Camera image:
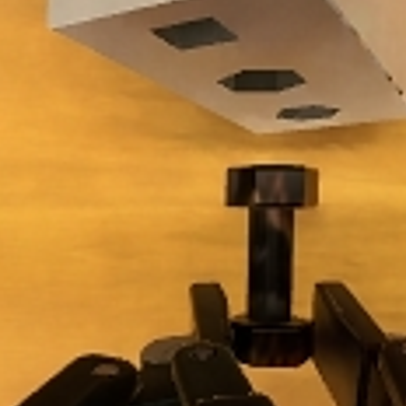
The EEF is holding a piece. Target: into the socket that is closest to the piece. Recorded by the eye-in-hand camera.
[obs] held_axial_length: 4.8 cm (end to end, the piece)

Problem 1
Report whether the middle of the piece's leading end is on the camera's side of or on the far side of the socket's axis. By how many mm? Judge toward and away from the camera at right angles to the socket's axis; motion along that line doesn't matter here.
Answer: Unclear from this view: probably between 11.0 mm to the camera's side and 3.0 mm to the far side. I'd look again from closer, or from another side.

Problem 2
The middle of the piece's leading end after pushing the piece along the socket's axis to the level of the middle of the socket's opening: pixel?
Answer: [272, 73]

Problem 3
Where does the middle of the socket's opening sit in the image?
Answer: [262, 81]

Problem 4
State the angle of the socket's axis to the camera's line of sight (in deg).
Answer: 74°

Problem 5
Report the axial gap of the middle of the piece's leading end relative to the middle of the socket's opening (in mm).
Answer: 22.9 mm

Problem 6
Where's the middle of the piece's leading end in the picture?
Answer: [272, 165]

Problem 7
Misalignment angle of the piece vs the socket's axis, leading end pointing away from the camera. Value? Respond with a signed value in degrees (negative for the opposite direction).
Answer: -6

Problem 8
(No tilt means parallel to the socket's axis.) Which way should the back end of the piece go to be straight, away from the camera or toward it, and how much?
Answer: Toward the camera, 6 degrees.

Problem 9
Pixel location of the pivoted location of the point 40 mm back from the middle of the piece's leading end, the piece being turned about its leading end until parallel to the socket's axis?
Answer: [272, 328]
